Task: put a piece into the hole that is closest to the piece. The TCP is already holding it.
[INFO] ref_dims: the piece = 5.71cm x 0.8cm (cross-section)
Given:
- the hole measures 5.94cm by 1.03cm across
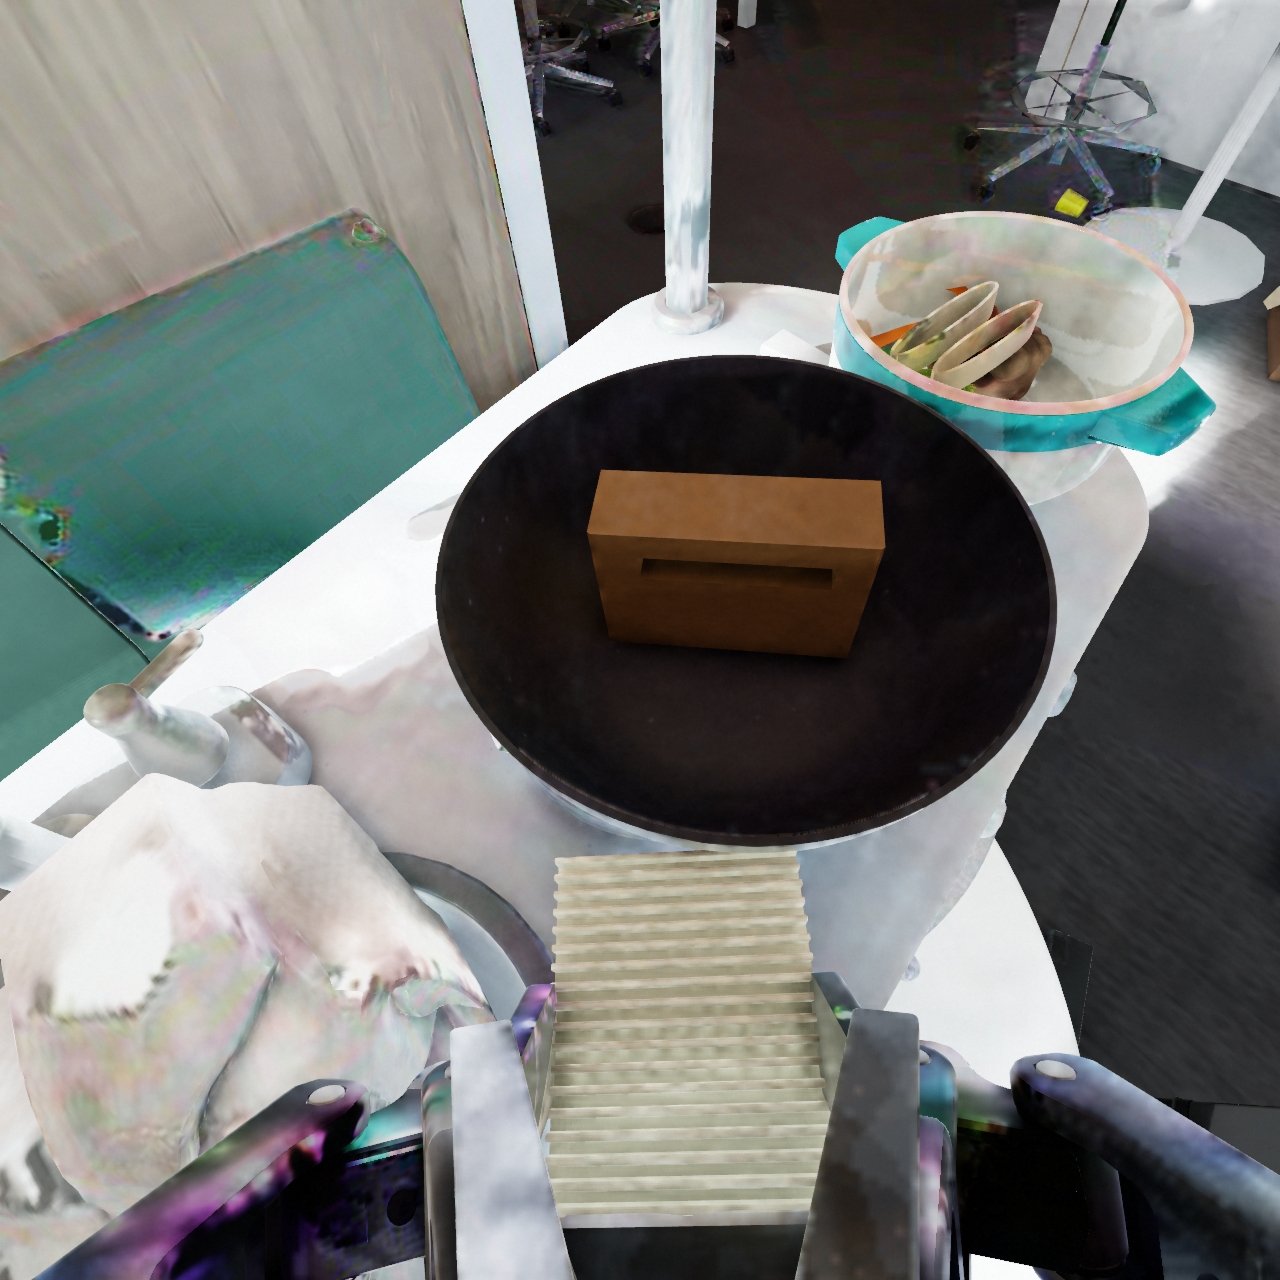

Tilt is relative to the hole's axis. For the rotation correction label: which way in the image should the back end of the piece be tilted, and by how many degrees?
Left, 9°
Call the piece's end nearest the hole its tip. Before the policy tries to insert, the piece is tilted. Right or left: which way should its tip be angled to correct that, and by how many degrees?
Right, 9 degrees
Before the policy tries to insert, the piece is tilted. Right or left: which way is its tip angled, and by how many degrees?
Left, 9 degrees
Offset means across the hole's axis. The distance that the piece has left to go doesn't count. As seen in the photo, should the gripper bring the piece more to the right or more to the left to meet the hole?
It should bring it more to the right.
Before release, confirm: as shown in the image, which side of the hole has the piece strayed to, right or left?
Left
